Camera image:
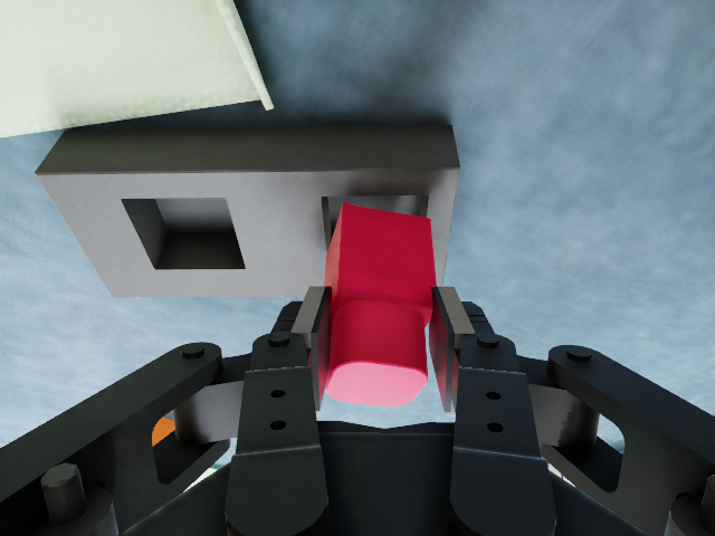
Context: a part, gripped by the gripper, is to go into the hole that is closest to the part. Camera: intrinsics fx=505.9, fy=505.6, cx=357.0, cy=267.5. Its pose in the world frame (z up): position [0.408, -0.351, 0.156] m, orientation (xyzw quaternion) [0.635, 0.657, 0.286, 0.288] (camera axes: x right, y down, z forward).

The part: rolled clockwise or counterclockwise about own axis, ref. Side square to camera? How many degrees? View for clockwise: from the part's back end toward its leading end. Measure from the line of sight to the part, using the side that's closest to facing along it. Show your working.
Across its leading end, its midline runs from x=333, y=231 to x=417, y=246
Square to the camera, that would run from x=333, y=239 to x=419, y=239
So it's rolled about 15° clockwise
=> 15 degrees clockwise

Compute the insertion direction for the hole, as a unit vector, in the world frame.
[0.00, 0.00, -1.00]

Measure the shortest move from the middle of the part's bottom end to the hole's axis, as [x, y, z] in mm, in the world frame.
[1.5, -0.3, 0.0]

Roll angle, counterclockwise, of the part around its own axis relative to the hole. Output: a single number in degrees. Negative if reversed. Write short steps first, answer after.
Across its leading end, its midline runs from x=333, y=231 to x=417, y=246
Matched to the hole, that would run from x=333, y=239 to x=419, y=239
So it's rolled about 15° clockwise
=> -15

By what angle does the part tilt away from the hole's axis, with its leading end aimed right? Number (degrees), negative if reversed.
1

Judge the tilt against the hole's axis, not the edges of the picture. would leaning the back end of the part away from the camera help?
no

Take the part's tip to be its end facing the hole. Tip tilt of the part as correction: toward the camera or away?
As correction, the tip should be tilted 4° away from the camera.

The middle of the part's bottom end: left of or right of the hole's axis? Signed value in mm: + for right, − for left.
0.4

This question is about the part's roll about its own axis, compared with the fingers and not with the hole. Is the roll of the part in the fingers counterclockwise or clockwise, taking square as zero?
Clockwise

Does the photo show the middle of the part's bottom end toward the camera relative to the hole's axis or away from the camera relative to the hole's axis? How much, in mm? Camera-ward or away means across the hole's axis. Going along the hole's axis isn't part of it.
1.5 mm toward
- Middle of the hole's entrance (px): x=374, y=234
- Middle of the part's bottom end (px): x=376, y=239
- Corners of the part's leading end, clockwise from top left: x=343, y=201, x=431, y=218, x=403, y=272, x=325, y=258
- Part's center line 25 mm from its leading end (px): x=375, y=295
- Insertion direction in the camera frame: [0.02, -0.74, 0.67]
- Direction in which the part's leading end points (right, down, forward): [0.02, -0.78, 0.62]
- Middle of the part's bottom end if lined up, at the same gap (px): x=374, y=242
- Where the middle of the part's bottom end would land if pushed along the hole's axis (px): x=376, y=231
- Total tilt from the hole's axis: 4 degrees
